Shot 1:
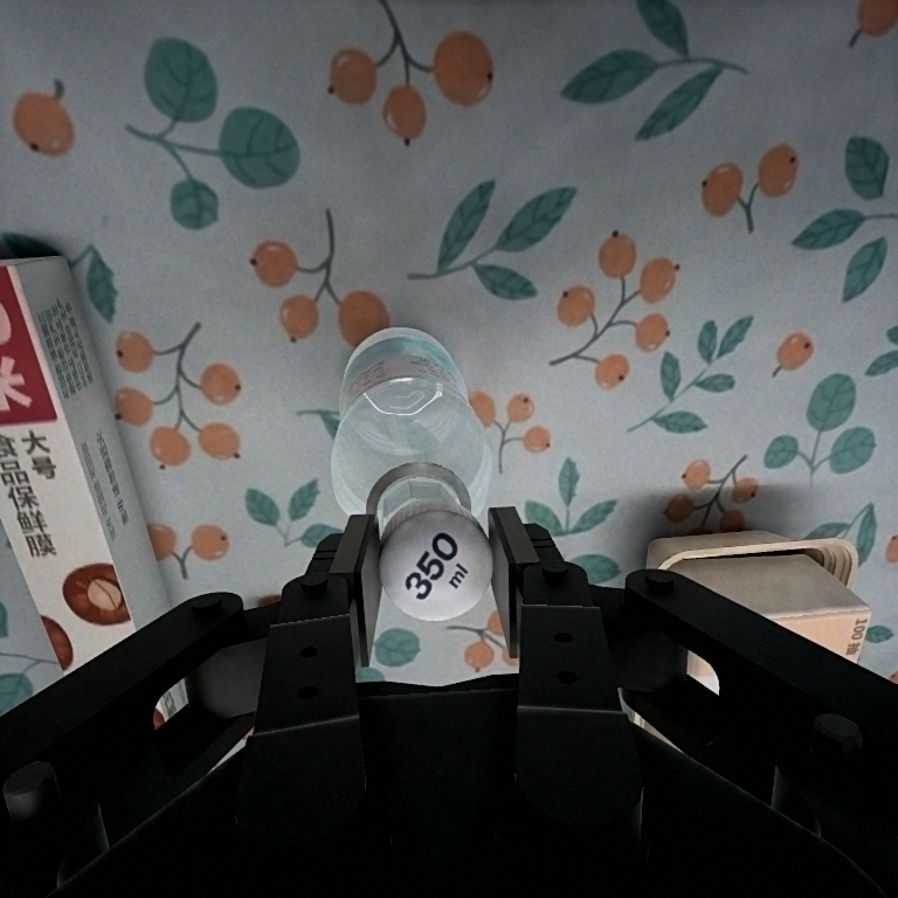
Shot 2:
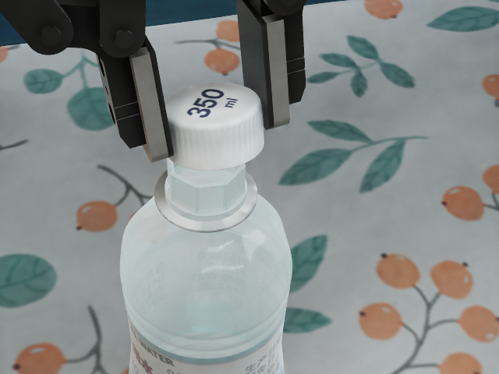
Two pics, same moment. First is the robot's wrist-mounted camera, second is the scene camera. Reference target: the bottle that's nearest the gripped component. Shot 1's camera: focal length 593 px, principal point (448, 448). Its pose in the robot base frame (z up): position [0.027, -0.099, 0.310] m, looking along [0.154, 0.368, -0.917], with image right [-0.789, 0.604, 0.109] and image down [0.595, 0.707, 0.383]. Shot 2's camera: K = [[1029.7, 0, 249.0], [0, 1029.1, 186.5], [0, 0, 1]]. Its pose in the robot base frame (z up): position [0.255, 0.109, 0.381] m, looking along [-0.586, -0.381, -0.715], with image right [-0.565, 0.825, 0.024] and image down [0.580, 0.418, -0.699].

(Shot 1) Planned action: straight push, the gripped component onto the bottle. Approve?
Not yet. Tilt the gripped component's tail end 15.0° away from the camera, pivoting on its leading end. Move the gripped component 2.4 mm left and 1.5 mm toward the camera. Then slide it straight on.
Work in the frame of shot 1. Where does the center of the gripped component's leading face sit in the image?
(432, 550)
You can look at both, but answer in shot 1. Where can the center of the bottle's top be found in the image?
(422, 535)
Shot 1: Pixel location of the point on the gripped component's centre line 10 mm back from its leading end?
(435, 561)
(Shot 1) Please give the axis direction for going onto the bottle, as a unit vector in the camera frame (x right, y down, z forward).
[-0.11, -0.38, 0.92]
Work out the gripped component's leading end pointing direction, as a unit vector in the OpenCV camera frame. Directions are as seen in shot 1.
[-0.10, -0.13, 0.99]
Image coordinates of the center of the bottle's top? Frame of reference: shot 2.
(205, 159)
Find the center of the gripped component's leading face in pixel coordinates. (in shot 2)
(214, 145)
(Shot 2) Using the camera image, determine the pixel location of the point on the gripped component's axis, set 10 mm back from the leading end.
(212, 116)
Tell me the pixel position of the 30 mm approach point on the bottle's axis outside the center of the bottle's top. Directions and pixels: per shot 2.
(205, 83)
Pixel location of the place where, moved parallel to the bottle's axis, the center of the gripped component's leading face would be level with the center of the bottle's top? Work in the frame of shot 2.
(214, 160)
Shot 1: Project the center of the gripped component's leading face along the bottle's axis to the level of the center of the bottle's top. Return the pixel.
(431, 538)
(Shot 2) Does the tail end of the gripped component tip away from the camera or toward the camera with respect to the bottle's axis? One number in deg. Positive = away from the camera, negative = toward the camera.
14.4
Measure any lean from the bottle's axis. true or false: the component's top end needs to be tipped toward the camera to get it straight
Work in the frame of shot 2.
true
